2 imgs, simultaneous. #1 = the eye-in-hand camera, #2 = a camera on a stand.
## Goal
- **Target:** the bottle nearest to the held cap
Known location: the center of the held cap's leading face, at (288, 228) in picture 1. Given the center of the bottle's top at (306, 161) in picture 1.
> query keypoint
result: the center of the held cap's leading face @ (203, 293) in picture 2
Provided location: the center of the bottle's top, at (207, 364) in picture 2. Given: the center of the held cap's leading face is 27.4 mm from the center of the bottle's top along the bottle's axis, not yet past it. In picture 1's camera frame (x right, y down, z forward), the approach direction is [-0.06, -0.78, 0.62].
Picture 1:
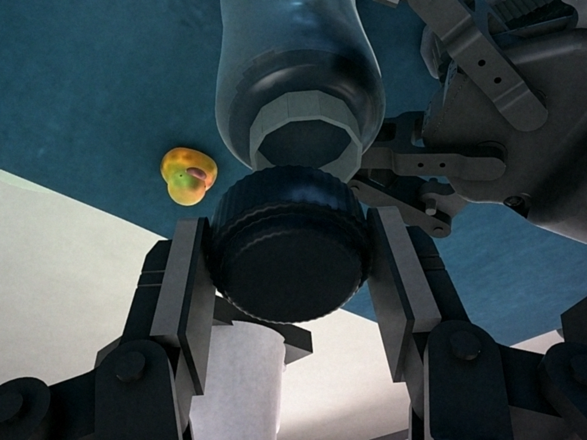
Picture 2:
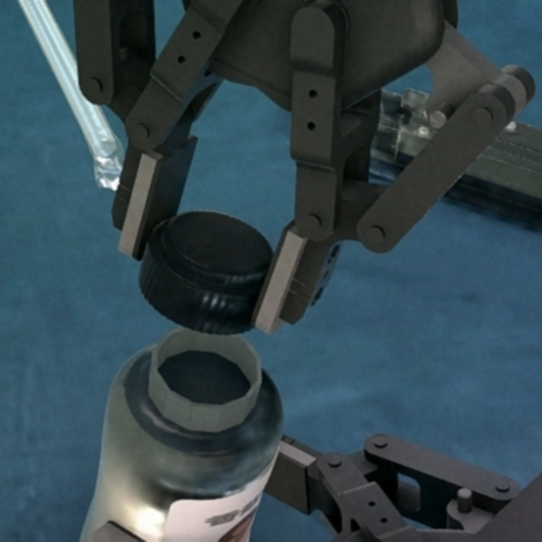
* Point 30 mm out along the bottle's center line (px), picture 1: (314, 237)
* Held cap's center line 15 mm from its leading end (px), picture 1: (290, 267)
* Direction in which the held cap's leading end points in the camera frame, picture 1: [-0.05, -0.63, 0.77]
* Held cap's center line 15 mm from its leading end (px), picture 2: (215, 254)
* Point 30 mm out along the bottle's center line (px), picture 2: (221, 300)
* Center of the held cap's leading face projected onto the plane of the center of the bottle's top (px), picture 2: (190, 351)
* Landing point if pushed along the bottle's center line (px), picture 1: (283, 158)
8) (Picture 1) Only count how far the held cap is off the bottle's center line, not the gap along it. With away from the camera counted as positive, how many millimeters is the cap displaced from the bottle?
-1.8 mm
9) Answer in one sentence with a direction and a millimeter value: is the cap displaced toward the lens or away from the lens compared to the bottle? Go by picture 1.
It is displaced 1.8 mm toward the lens.
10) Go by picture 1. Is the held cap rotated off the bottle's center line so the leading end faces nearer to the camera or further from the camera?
Further
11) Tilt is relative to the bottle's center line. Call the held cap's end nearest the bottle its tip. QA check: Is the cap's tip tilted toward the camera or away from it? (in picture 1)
The tip is tilted 12° away from the camera.
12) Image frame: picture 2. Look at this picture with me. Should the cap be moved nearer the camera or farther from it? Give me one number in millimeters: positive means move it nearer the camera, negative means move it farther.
+4.1 mm
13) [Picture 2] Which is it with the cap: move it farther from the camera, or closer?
Move it closer to the camera, 4.1 mm.
